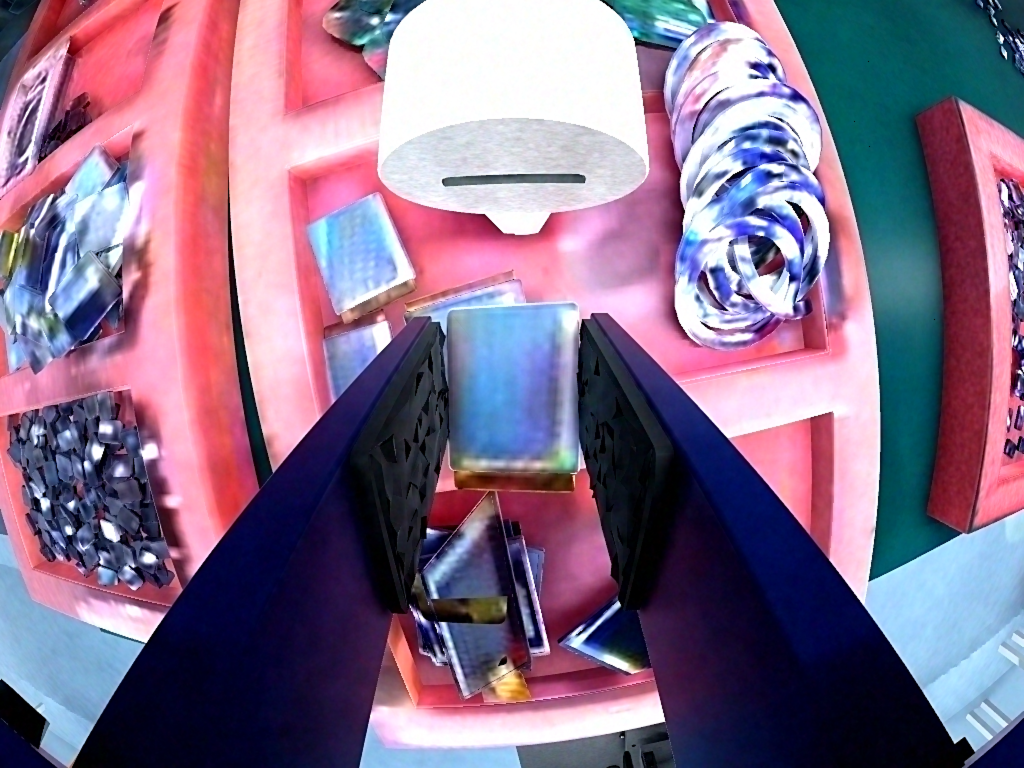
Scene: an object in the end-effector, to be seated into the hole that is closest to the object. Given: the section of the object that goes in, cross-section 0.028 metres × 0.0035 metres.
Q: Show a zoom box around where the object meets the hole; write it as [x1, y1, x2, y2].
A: [220, 60, 750, 590]
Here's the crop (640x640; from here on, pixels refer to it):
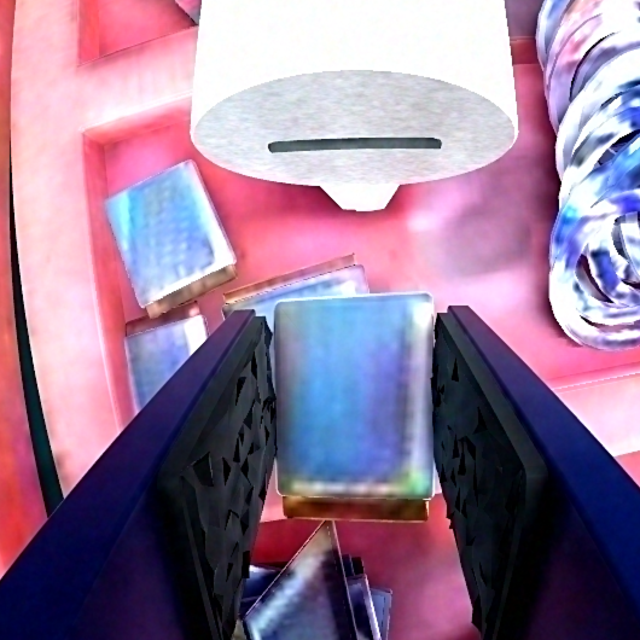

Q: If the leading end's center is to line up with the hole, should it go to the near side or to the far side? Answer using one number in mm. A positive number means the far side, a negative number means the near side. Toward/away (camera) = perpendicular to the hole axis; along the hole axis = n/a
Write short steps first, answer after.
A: Leading end at (354, 291), hole at (354, 143)
Gap along the axis ≈ 25.8 mm
Pushed straight in, it lands at (353, 149)
Its miss has a component of 5.7 px to the far side
Scale that way ≈ 1.95 px/mm
Offset = 5.7 / 1.95 = 2.9 mm
So: -2.9

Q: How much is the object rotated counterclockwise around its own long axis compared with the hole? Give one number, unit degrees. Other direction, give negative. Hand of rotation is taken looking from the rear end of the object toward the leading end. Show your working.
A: Across its leading end, its midline runs from (276, 293) to (433, 291)
Matched to the hole, that would run from (276, 294) to (433, 291)
So it's rolled about 1° clockwise
So: -1
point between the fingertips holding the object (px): (352, 383)
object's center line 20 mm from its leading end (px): (356, 408)
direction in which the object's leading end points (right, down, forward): [-0.01, -1.00, -0.09]
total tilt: 0°
